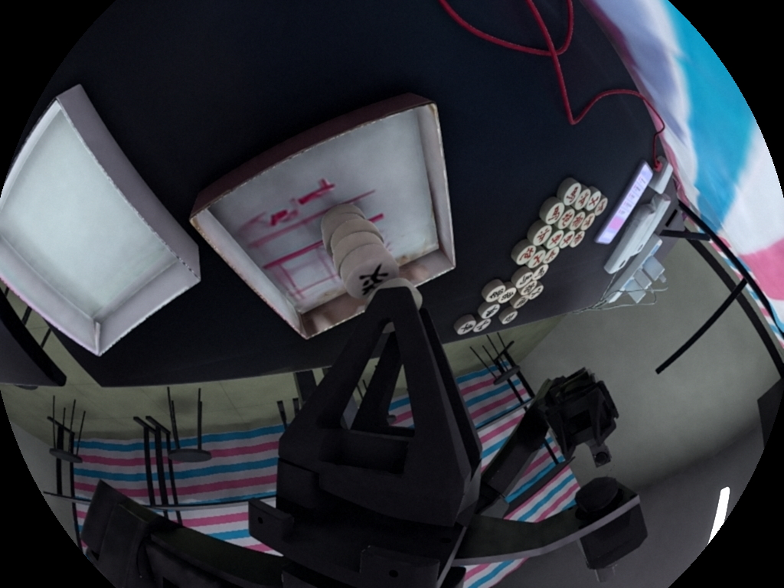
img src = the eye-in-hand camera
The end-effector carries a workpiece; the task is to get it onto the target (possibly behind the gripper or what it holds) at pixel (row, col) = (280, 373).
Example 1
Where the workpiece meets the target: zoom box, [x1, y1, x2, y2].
[330, 200, 460, 330]
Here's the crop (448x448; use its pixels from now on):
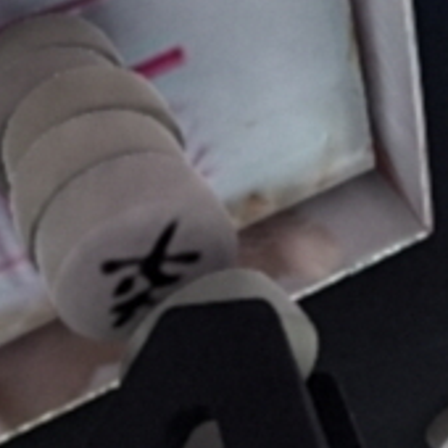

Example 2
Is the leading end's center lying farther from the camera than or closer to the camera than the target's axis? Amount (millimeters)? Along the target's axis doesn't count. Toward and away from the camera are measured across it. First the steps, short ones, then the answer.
Leading end at [198, 340], target at [149, 277]
Gap along the axis ≈ 4.9 mm
Pushed straight on, it lands at [185, 315]
Its miss has a component of 49.9 px farther from the camera
Scale that way ≈ 4.55 px/mm
Offset = 49.9 / 4.55 = 11.0 mm
Final answer: Farther, 11.0 mm

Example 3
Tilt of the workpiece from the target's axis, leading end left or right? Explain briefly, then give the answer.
Leading end at [198, 340]
10 mm back along its center line: [238, 389]
If it were straight, that would be at [226, 395]
The difference has a component of 13.8 px right
At about 7.51 px/mm, that's 13.8 / 7.51 = 1.8 mm
Its back end leans asin(1.8 / 10) = 10° that way, so its leading end points left
Final answer: Left

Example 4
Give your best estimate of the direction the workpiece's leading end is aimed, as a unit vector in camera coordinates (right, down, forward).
[-0.54, -0.64, 0.54]

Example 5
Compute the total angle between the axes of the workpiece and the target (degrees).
11 degrees
